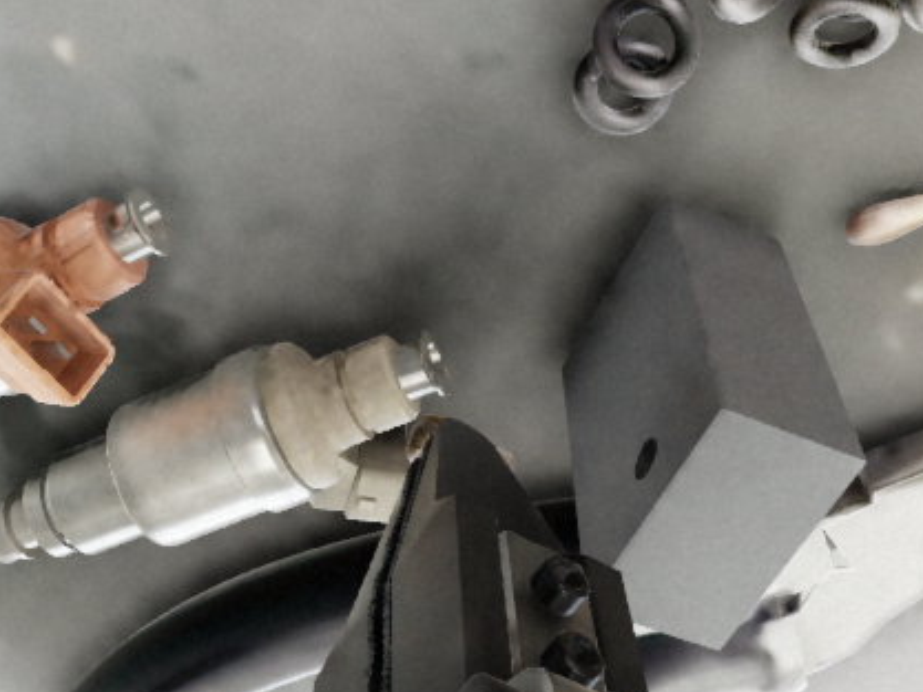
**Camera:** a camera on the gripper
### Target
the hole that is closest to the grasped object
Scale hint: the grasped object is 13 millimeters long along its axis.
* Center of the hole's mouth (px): (645, 458)
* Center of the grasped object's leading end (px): (509, 469)
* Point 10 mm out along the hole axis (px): (574, 433)
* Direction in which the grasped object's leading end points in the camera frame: [0.84, 0.36, 0.40]
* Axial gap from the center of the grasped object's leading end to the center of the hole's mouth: 14.8 mm
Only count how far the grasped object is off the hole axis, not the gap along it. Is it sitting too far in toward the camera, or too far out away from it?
Too far out away from it
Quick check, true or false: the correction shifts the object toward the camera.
True
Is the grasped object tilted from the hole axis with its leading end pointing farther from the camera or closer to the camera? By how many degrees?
10° farther
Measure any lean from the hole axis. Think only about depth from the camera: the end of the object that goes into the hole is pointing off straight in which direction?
Away from the camera
